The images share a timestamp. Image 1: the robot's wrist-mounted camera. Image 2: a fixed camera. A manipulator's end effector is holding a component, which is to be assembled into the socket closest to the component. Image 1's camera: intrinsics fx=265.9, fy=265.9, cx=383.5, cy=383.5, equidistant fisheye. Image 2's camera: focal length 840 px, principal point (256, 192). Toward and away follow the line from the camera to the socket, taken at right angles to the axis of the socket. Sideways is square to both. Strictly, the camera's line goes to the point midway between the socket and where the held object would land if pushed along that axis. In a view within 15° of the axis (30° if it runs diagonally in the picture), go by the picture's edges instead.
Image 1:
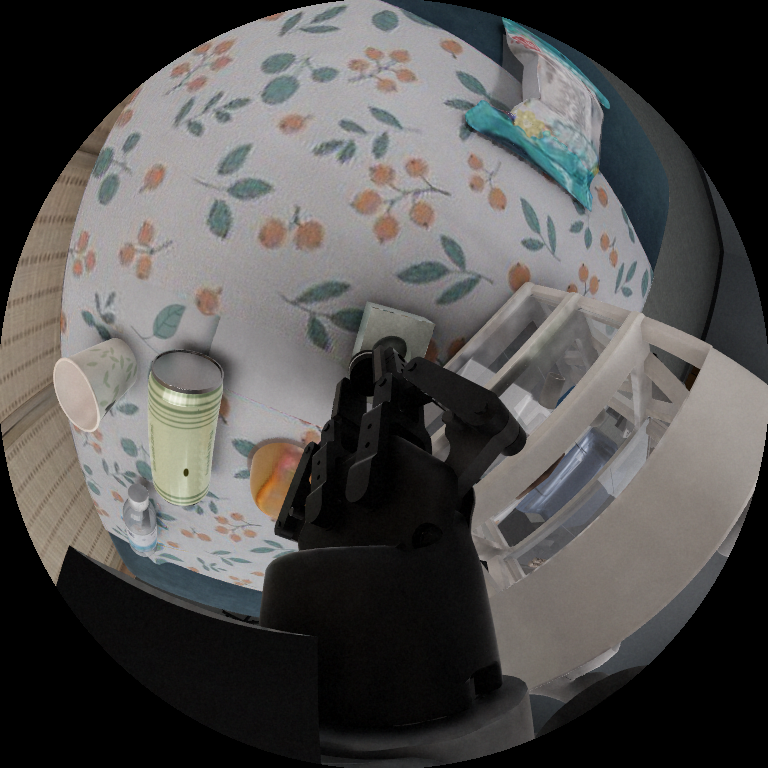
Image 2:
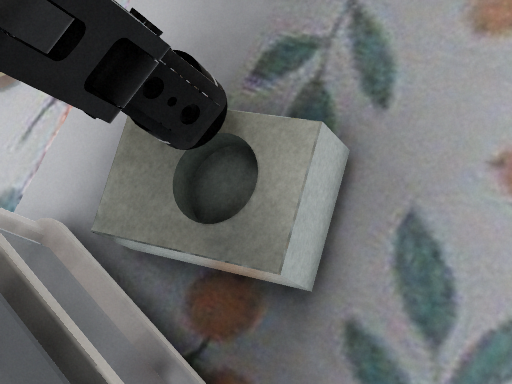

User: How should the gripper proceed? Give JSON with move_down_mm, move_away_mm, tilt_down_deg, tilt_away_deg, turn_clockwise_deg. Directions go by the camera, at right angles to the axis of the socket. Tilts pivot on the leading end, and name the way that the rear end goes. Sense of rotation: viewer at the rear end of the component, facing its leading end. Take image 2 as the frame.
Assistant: {"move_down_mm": 13.2, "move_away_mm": -15.0, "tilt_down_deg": 0, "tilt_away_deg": 1, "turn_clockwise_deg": 0}
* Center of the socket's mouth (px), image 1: (390, 356)
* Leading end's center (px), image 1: (367, 366)
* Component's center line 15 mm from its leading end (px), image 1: (370, 374)
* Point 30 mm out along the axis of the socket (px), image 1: (400, 371)
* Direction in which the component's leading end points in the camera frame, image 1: [-0.19, -0.42, 0.89]
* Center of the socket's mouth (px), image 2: (214, 177)
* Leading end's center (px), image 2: (193, 113)
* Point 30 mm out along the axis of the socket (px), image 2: (169, 147)
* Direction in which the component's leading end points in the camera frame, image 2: [0.40, 0.29, 0.87]
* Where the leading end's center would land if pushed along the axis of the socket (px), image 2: (207, 124)
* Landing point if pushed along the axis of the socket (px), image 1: (365, 361)
